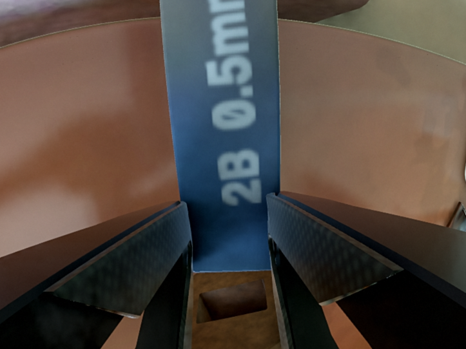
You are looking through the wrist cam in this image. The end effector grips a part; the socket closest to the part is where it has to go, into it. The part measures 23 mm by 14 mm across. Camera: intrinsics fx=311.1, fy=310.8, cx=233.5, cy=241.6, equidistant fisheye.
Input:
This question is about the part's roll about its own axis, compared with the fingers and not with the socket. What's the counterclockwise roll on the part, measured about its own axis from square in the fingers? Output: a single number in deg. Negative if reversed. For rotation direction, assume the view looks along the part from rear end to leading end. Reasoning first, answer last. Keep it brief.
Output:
Across its leading end, its midline runs from [194, 258] to [275, 256]
Square in the fingers, that would run from [193, 259] to [275, 255]
So it's rolled about 2° clockwise
Answer: -2
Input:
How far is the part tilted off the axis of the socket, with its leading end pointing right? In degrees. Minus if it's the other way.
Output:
-14
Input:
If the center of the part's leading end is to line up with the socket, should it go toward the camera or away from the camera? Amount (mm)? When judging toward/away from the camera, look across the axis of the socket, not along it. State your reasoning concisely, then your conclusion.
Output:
Leading end at [234, 257], socket at [230, 301]
Gap along the axis ≈ 19.9 mm
Pushed straight in, it lands at [252, 305]
Its miss has a component of 12.6 px toward the camera
Scale that way ≈ 2.09 px/mm
Offset = 12.6 / 2.09 = 6.0 mm
Answer: 6.0 mm away
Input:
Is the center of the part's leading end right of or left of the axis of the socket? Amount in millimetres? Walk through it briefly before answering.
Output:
Leading end at [234, 257], socket at [230, 301]
Gap along the axis ≈ 19.9 mm
Pushed straight in, it lands at [252, 305]
Its miss has a component of 18.6 px right
Scale that way ≈ 3.08 px/mm
Offset = 18.6 / 3.08 = 6.0 mm
Answer: 6.0 mm right
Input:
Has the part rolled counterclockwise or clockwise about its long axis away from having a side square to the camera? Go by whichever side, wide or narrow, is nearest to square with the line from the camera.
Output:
clockwise
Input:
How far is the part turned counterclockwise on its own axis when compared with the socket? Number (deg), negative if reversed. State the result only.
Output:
-1
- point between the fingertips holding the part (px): [231, 225]
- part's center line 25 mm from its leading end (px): [229, 171]
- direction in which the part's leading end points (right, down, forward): [0.05, 0.85, 0.52]
